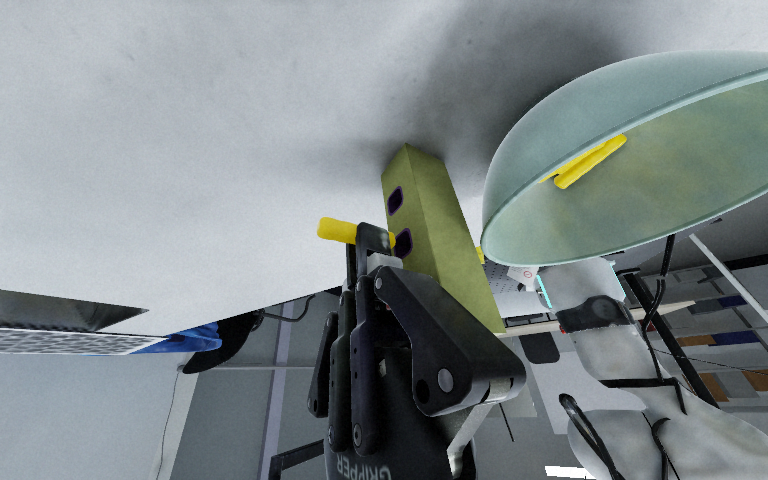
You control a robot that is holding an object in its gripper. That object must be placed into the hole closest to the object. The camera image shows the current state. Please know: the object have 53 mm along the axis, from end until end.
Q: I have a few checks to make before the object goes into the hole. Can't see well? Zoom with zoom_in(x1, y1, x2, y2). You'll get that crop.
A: zoom_in(330, 180, 430, 280)
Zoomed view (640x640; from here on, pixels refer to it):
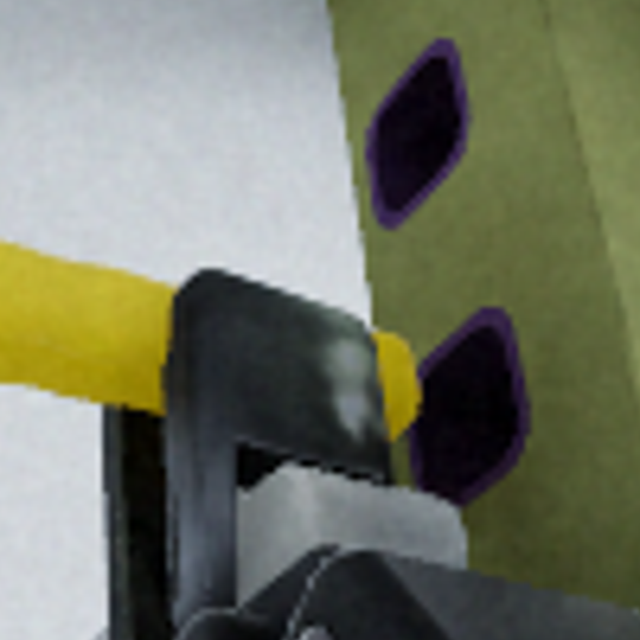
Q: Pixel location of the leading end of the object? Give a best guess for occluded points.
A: (398, 399)
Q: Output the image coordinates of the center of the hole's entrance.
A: (463, 413)
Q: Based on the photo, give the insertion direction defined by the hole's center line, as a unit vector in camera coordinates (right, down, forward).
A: [0.84, 0.21, 0.49]
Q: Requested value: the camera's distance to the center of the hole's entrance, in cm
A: 16.4 cm
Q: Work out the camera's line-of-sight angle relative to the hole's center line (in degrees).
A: 56 degrees
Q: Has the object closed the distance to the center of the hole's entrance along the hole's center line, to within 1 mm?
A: No
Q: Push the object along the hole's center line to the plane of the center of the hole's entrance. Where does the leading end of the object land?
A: (449, 411)
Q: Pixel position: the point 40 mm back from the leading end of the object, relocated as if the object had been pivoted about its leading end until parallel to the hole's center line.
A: (56, 315)
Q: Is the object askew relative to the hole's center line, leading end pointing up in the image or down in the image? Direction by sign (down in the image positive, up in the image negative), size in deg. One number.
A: -1
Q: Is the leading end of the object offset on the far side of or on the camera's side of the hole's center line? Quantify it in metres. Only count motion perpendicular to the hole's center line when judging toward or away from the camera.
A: Far side, 0.0028 m
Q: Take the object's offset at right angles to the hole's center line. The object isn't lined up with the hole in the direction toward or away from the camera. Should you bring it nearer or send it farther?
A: Nearer
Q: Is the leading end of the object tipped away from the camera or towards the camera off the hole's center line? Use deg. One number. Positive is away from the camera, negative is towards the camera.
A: 0
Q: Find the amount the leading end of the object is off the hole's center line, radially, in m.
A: 0.0028 m
